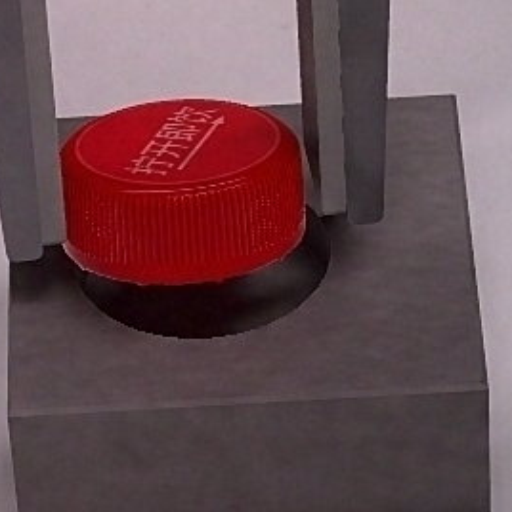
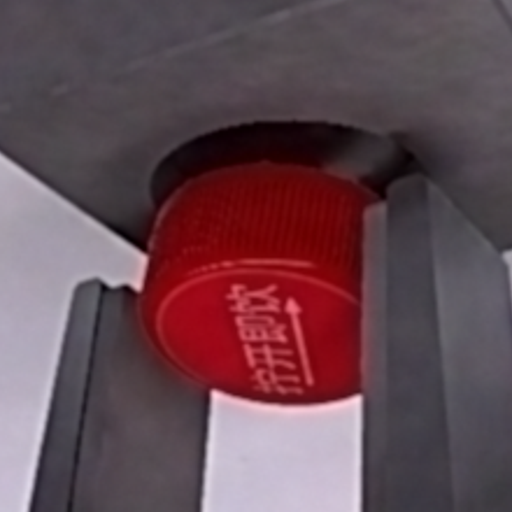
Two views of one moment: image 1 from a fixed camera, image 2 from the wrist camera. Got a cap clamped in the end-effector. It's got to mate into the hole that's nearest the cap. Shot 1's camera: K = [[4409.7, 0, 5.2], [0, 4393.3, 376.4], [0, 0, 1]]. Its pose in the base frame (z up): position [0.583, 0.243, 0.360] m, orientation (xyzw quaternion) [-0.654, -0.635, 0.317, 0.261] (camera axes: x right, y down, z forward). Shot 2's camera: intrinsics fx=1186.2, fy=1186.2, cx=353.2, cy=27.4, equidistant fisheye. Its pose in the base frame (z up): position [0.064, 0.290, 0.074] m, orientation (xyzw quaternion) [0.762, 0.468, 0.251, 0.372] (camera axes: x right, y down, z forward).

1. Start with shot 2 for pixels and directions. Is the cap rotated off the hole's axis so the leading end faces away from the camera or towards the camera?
Away
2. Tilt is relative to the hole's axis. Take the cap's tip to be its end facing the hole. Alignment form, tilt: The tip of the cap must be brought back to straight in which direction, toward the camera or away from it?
The tip must be brought back 13° toward the camera.
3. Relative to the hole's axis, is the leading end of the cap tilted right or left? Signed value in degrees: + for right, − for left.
+7
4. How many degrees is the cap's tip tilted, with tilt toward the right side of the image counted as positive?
7°
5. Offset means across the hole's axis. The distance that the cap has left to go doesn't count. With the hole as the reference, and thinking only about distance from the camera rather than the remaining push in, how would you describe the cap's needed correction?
Closer to the camera
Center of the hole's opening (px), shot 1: (202, 254)
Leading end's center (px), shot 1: (183, 235)
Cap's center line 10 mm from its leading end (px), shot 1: (178, 160)
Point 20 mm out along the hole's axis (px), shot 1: (193, 127)
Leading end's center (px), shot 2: (286, 251)
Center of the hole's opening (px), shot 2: (289, 194)
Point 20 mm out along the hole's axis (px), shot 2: (291, 361)
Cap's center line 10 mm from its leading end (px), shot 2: (275, 322)
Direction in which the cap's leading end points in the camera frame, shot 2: [0.08, -0.64, 0.76]
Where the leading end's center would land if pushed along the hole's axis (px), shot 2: (285, 208)
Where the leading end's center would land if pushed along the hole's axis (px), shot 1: (186, 268)
